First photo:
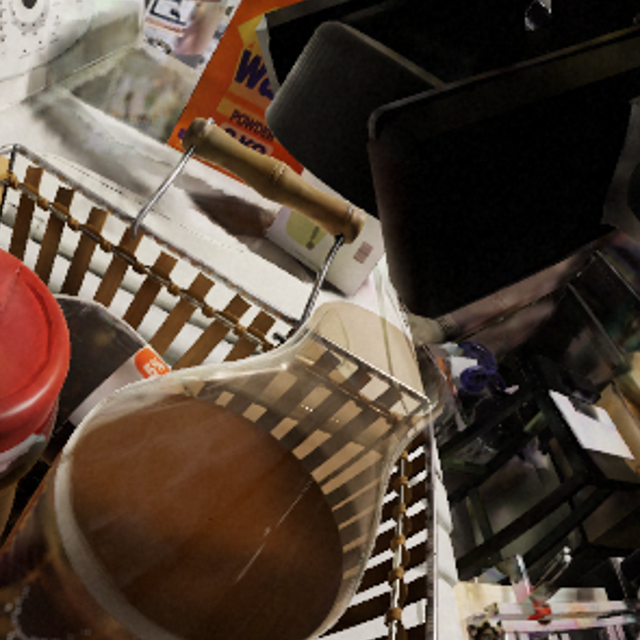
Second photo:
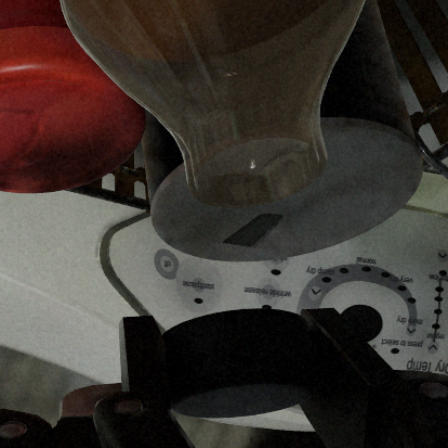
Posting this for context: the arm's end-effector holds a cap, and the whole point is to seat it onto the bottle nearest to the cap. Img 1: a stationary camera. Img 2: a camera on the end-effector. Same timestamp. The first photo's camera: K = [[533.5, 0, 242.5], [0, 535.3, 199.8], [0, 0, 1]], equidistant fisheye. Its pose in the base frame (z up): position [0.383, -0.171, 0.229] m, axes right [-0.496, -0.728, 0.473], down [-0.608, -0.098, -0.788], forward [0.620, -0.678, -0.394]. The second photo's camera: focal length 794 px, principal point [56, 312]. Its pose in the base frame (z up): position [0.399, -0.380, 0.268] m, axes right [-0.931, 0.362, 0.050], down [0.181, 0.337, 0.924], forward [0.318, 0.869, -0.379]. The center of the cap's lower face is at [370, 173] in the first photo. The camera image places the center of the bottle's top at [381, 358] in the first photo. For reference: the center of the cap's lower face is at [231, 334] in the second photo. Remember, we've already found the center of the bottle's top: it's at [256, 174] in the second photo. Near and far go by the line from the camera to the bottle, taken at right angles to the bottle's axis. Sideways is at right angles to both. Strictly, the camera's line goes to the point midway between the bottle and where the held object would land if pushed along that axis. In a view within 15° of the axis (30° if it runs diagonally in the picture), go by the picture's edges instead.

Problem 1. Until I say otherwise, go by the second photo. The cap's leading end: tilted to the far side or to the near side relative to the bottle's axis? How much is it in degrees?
Near side, 1 degree
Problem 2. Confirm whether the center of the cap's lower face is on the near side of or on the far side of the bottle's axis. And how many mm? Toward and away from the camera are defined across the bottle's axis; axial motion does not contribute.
Far side, 18 mm
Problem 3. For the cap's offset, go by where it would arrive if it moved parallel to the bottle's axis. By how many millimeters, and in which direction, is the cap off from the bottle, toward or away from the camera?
18 mm away from the camera
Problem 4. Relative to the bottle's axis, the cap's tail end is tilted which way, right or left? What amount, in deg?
0 degrees
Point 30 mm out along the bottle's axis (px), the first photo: [503, 208]
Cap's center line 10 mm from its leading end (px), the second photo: [237, 382]
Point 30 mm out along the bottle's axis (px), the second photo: [281, 320]
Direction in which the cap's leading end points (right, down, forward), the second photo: [-0.05, -0.93, 0.36]
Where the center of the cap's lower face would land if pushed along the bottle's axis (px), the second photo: [215, 225]
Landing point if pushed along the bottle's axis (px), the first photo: [270, 315]
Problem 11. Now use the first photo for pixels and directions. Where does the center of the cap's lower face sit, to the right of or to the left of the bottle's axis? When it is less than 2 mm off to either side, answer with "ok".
Left
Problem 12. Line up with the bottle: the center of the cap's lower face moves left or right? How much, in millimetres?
Right, 17 mm
